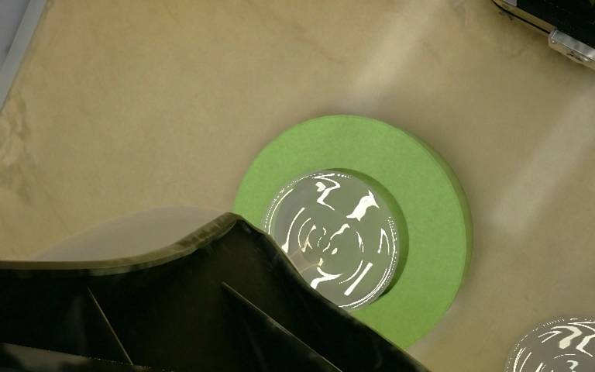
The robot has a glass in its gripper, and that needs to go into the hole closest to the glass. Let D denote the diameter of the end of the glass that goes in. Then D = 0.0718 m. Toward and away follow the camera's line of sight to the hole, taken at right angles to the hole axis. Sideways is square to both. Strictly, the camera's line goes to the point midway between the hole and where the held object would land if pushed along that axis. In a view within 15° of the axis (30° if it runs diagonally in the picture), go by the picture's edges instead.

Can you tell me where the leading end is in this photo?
(327, 242)

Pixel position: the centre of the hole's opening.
(338, 239)

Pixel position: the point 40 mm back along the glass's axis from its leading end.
(300, 261)

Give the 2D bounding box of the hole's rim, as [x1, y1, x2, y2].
[274, 168, 408, 309]

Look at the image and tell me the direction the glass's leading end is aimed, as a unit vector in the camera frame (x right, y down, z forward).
[0.35, -0.12, 0.93]

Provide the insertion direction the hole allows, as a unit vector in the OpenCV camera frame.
[0.39, -0.04, 0.92]

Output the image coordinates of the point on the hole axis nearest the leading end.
(327, 243)

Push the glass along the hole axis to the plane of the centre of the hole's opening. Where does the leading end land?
(338, 237)

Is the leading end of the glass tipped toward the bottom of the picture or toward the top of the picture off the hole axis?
up
